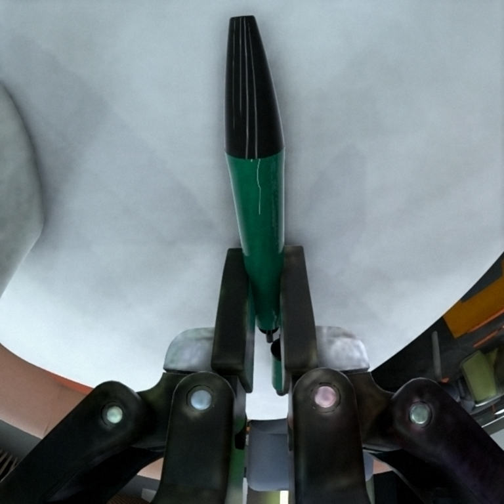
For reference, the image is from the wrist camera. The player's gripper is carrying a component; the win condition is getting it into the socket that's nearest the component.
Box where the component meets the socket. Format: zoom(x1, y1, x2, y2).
zoom(210, 270, 310, 370)
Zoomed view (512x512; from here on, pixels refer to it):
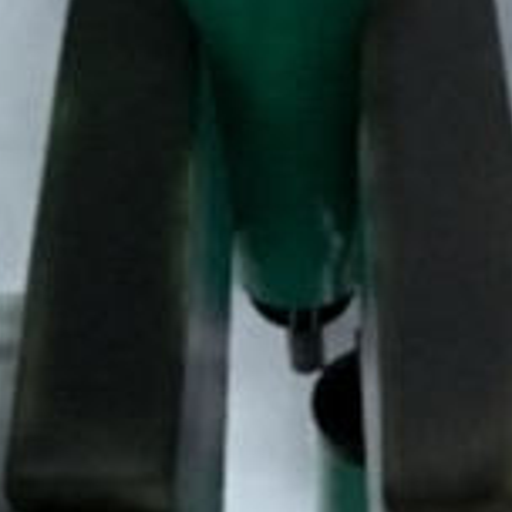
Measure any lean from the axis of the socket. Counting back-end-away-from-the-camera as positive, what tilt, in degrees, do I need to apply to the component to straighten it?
9.7 degrees
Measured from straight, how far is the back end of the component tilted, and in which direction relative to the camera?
9.7°, toward the camera
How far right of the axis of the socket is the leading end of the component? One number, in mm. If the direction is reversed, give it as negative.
-5.9
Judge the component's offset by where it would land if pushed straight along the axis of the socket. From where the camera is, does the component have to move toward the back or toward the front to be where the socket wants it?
front
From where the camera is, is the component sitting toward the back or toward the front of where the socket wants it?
back
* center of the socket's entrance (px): (377, 400)
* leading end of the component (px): (306, 358)
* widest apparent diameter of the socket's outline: 102 px
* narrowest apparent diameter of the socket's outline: 85 px
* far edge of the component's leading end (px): (306, 341)
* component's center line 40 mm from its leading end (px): (288, 106)
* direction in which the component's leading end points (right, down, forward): [0.08, 0.66, 0.75]
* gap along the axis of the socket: 2.6 mm
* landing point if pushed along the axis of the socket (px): (307, 374)
